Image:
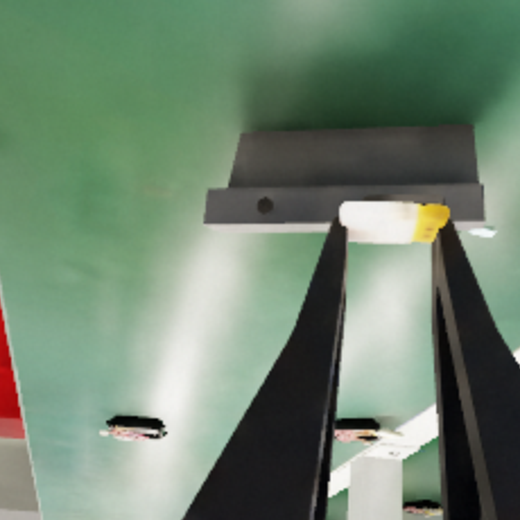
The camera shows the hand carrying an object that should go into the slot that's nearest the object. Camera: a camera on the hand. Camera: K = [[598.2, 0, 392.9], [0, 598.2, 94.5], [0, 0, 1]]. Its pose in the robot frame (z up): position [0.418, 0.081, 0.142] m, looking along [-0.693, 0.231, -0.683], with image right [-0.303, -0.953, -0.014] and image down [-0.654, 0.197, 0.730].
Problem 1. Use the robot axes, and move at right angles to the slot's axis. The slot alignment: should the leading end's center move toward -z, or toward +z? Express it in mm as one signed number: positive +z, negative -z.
-13.3
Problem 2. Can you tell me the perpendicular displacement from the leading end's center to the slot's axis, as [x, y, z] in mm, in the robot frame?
[4.9, -2.8, -13.3]
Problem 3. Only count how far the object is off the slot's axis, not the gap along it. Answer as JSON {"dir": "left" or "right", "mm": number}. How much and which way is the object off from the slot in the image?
{"dir": "left", "mm": 1.3}
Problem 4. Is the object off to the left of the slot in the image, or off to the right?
It's off to the left.
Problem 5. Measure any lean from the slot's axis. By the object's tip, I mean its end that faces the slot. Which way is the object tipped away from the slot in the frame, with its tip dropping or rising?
dropping
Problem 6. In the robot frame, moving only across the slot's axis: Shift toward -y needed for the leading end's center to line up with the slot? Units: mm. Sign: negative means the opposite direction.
2.8
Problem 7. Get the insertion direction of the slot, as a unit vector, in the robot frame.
[-0.90, 0.21, -0.38]
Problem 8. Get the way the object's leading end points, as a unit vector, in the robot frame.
[-0.91, 0.35, -0.23]
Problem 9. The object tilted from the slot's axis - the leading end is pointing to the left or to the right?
left
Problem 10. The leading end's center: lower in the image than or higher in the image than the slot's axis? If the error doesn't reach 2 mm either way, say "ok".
lower
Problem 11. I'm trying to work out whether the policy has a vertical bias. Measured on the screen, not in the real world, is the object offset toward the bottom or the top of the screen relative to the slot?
Bottom
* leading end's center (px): [390, 237]
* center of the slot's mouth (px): [403, 203]
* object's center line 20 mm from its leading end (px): [394, 211]
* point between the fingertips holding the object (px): [391, 227]
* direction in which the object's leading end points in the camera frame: [-0.05, 0.49, 0.87]
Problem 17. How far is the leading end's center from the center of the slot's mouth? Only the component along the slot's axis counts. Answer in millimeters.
Hard to tell when looking along the axis: about 21 to 41 mm. A side view would help.
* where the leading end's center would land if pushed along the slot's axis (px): [399, 252]
